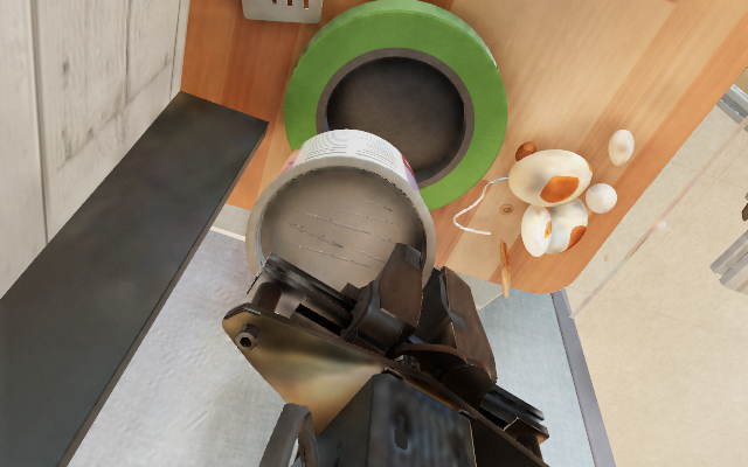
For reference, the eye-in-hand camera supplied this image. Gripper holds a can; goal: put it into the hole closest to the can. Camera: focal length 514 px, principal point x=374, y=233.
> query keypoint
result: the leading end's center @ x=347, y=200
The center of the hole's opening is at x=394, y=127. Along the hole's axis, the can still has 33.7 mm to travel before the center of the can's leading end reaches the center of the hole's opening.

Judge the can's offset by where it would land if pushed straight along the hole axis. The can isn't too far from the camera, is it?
Yes, it is.
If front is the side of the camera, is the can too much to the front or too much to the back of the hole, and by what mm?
Too much to the back, 21 mm.
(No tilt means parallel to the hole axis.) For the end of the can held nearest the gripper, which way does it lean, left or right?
right
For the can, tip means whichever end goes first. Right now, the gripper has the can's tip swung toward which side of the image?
Left
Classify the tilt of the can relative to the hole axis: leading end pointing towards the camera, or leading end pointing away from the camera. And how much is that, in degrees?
Away, 17 degrees
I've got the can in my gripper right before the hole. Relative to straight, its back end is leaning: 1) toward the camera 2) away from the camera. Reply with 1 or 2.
1
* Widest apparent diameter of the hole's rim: 142 px
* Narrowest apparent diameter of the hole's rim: 129 px
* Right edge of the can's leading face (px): x=418, y=206
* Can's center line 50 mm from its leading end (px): x=341, y=245
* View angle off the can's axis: 18 degrees
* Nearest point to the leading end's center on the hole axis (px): x=393, y=164
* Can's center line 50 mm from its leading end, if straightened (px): x=335, y=279
